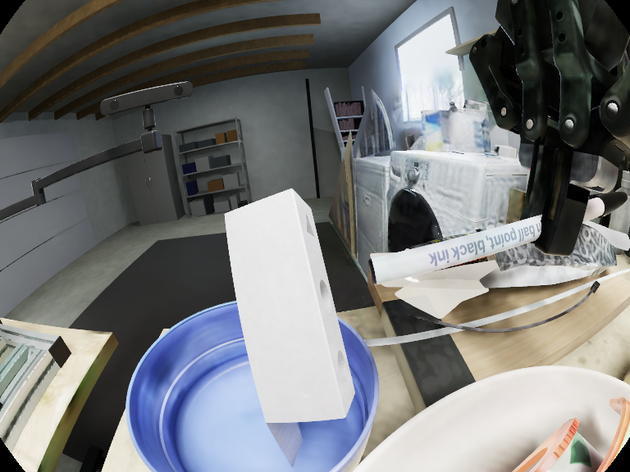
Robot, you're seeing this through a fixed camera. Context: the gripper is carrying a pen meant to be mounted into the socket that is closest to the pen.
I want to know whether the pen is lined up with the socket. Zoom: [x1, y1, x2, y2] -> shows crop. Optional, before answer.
[290, 200, 470, 380]
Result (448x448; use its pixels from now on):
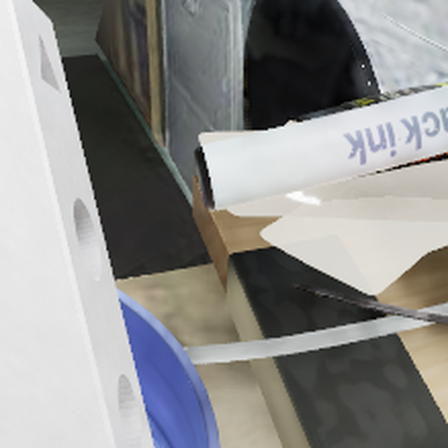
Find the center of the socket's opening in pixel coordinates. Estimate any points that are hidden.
(88, 239)
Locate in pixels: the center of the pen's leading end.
(200, 179)
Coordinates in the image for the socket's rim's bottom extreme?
(98, 279)
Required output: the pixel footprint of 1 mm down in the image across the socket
7.9
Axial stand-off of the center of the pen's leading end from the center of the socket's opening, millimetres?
15.3 mm
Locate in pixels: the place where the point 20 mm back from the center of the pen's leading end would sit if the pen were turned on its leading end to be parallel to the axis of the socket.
(352, 134)
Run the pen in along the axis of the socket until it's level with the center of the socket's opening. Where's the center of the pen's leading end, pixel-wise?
(84, 211)
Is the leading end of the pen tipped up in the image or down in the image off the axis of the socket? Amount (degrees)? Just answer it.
3° up
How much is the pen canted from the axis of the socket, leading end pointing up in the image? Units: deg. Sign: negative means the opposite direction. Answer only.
3
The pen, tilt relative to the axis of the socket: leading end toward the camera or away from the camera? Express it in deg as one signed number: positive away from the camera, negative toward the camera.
-6
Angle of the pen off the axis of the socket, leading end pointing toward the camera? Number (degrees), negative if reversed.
6
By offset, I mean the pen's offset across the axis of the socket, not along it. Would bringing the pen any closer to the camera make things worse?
No
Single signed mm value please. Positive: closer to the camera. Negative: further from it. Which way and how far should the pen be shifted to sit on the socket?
1.7
